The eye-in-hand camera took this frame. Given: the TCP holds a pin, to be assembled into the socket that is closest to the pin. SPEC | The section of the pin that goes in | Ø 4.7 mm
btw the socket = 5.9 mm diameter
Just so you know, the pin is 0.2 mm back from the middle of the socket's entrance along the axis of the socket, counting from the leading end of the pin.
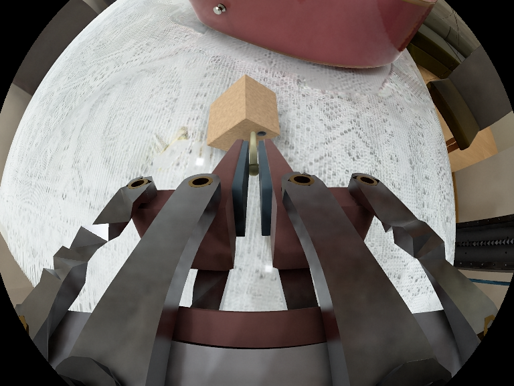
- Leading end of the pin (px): (253, 132)
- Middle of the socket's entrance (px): (261, 133)
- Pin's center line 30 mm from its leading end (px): (253, 175)
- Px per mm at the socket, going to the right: 1.5
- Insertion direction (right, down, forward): [-0.04, -0.98, 0.20]
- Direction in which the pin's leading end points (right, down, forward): [-0.02, -0.98, 0.22]
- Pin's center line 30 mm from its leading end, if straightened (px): (254, 175)
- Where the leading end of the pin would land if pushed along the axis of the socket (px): (253, 132)
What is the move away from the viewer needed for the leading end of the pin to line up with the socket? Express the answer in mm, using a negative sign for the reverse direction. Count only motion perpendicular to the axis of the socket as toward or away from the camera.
3
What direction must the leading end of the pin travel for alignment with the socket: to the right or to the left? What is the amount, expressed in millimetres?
Right, 6 mm
